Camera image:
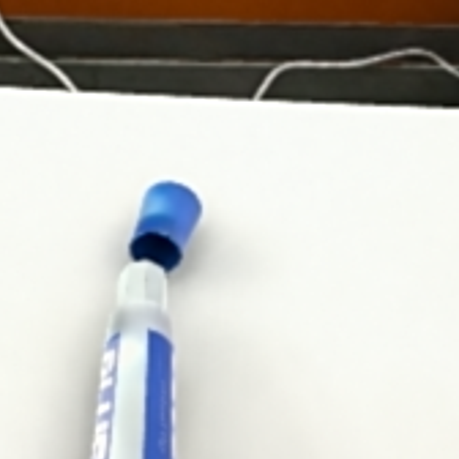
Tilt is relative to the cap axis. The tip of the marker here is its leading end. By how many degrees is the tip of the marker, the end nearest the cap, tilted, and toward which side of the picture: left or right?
10° to the left
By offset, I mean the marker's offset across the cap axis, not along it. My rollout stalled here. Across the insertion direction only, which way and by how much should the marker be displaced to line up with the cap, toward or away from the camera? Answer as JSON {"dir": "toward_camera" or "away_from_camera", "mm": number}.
{"dir": "away_from_camera", "mm": 3.9}
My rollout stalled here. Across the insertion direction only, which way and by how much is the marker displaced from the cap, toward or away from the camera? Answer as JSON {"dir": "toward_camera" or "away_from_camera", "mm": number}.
{"dir": "toward_camera", "mm": 3.9}
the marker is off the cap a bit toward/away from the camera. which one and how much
toward, 3.9 mm
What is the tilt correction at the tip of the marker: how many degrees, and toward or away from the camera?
7° toward the camera
